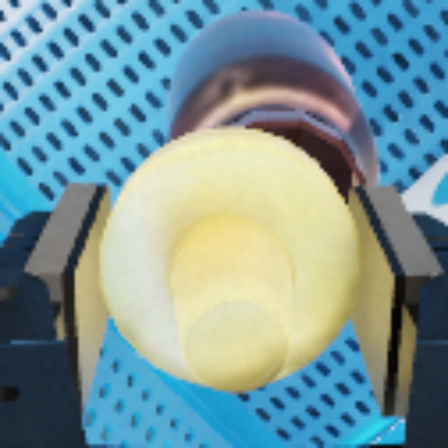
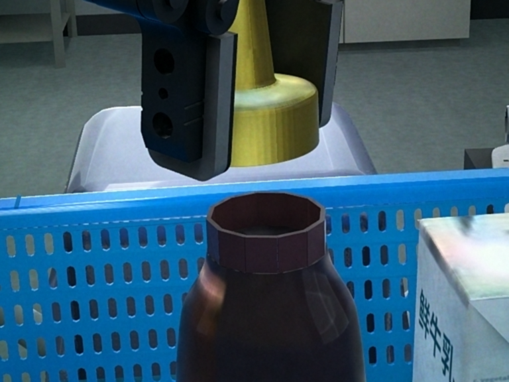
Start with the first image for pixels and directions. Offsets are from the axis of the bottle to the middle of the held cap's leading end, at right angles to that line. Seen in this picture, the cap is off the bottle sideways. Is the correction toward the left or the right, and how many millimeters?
Toward the right, 9.6 mm

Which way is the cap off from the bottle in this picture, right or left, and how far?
Left, 9.6 mm

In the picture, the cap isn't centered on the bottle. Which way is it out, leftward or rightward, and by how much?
Leftward, 9.6 mm

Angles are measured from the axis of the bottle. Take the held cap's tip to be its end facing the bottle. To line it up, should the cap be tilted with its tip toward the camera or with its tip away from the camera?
Tilt it 2° with its tip toward the camera.

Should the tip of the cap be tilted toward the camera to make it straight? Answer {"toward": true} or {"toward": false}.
{"toward": true}
